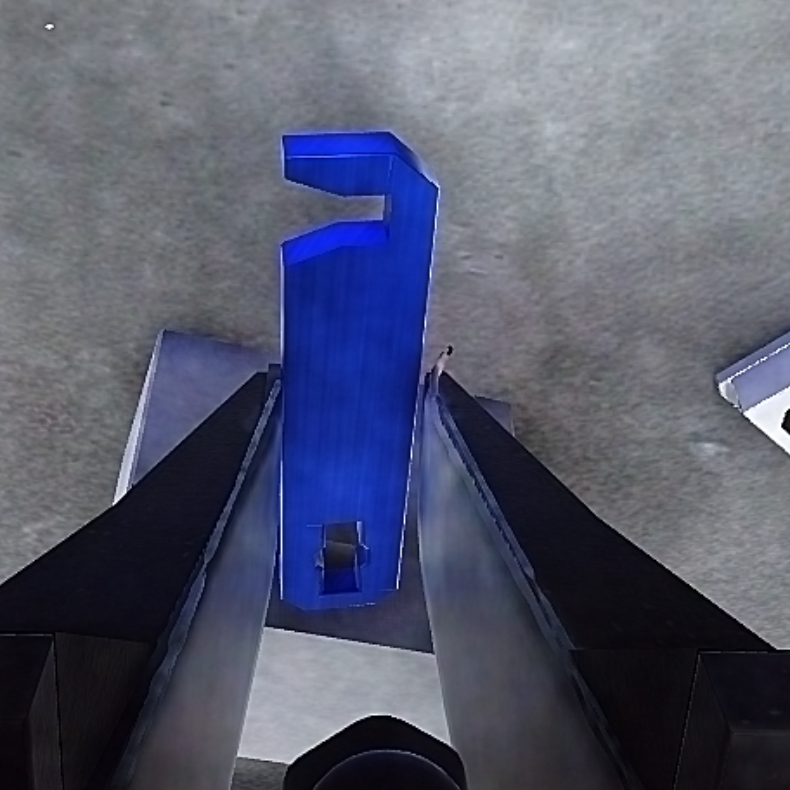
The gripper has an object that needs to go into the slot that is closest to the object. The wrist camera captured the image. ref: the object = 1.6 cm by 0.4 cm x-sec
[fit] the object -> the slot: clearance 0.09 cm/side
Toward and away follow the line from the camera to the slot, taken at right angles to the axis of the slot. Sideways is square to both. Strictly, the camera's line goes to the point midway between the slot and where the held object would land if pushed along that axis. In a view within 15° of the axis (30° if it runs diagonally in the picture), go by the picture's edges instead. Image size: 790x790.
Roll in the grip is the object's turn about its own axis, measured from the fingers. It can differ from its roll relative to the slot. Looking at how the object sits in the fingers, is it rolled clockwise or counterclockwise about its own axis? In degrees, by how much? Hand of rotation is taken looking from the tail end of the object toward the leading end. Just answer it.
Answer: counterclockwise, 7 degrees

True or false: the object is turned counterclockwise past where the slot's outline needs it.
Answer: True

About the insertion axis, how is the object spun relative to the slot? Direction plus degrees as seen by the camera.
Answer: CCW 7°

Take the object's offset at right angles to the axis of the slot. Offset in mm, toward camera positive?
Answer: 9.7 mm

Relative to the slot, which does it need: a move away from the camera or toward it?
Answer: away

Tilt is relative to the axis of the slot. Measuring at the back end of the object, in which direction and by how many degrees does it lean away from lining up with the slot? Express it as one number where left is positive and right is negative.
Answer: +14°
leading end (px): [338, 595]
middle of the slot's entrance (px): [330, 557]
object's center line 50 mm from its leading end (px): [352, 336]
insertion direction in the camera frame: [-0.31, 0.77, 0.56]
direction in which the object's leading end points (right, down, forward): [-0.06, 0.82, 0.58]

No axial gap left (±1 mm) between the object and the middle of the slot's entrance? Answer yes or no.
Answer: no
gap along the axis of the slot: 6.3 mm
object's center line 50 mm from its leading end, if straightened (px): [461, 354]
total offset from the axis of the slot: 10.3 mm
